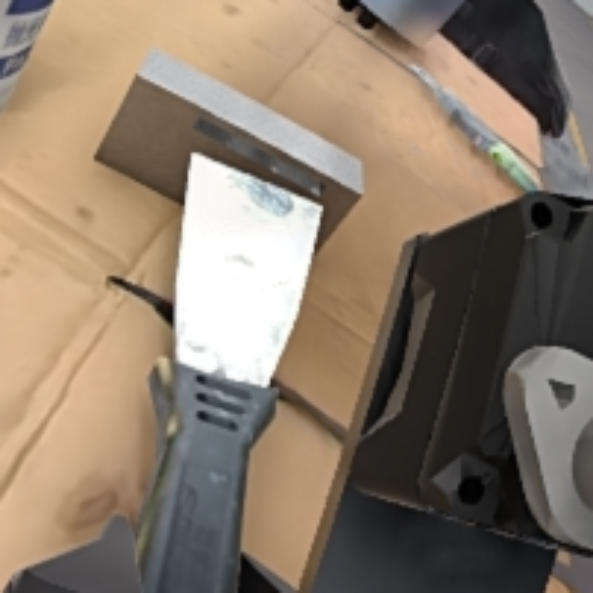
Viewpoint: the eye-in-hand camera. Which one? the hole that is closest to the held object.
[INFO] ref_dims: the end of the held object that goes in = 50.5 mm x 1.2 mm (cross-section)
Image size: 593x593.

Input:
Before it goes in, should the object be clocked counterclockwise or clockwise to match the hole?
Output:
clockwise
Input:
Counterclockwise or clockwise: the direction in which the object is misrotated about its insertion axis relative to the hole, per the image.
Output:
counterclockwise
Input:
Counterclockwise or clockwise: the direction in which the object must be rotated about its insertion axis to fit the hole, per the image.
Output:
clockwise
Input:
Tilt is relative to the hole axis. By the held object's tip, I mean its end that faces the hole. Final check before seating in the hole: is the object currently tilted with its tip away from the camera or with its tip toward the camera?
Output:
It is tilted with its tip 5° toward the camera.
